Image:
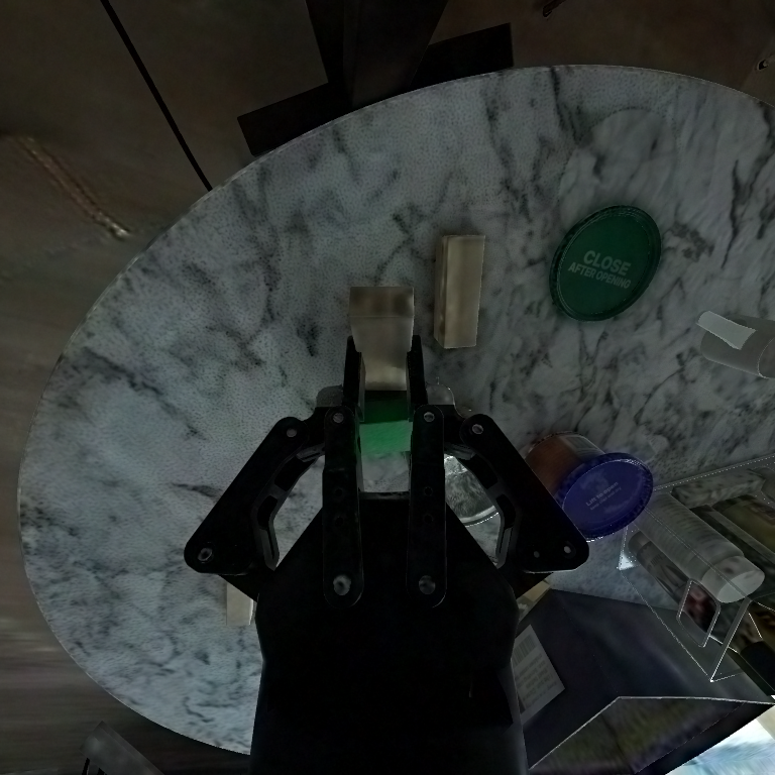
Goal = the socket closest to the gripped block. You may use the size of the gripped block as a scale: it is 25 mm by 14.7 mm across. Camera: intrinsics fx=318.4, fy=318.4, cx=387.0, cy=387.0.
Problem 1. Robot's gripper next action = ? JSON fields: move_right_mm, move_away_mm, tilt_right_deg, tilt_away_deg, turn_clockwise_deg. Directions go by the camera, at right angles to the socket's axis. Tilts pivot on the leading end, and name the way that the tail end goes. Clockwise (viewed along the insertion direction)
{"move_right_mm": -1.7, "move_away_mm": -3.1, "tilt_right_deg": 3, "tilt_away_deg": 9, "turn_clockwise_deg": -8}
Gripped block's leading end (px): [386, 379]
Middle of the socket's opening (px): [382, 385]
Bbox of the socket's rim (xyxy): [358, 371, 407, 399]
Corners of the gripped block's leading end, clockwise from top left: [365, 368], [406, 368], [407, 390], [365, 390]
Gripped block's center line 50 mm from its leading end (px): [383, 335]
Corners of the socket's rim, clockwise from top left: [358, 375], [403, 371], [407, 395], [361, 399]
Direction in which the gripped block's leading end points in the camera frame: [0.02, 0.38, 0.93]
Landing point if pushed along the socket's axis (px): [386, 381]
